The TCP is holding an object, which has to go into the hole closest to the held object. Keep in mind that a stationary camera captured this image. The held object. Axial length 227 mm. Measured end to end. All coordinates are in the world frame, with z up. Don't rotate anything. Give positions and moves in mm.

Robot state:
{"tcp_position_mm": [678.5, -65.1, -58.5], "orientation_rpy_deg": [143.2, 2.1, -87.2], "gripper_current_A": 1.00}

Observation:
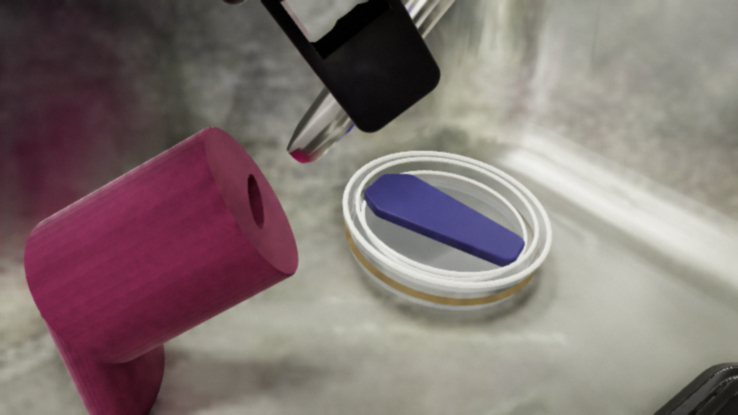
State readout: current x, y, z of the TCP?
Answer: [678.5, -65.1, -58.5]
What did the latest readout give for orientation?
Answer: [143.2, 2.1, -87.2]
